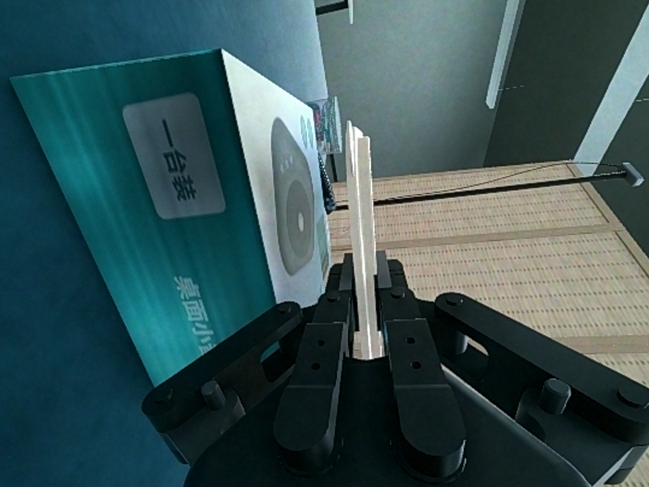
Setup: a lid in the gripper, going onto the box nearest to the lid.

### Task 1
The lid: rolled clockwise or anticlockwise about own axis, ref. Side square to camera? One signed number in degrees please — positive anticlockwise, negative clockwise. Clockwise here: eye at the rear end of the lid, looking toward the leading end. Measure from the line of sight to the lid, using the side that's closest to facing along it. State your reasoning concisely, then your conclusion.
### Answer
Across its leading end, its midline runs from (353, 130) to (367, 314)
Square to the camera, that would run from (355, 135) to (367, 324)
So it's rolled about 16° anticlockwise
Final answer: 16
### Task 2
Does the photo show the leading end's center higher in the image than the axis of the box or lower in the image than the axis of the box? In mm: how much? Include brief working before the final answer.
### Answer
Leading end at (361, 234), box at (308, 234)
Gap along the axis ≈ 34.7 mm
Pushed straight on, it lands at (312, 239)
Its miss has a component of 5.3 px toward the bottom of the picture
Scale that way ≈ 1.46 px/mm
Offset = 5.3 / 1.46 = 3.6 mm
Final answer: 3.6 mm lower
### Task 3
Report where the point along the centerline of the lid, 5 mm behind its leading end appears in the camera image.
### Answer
(368, 233)
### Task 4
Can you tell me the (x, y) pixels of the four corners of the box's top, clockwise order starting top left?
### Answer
(221, 47), (311, 104), (334, 291), (303, 426)
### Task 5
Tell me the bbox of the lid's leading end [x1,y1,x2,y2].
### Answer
[340, 123, 368, 408]
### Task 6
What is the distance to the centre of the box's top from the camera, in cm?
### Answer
20.8 cm
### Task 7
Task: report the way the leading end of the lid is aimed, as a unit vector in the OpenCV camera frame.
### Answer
[-0.98, 0.06, 0.19]
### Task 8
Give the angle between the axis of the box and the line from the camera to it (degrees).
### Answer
78
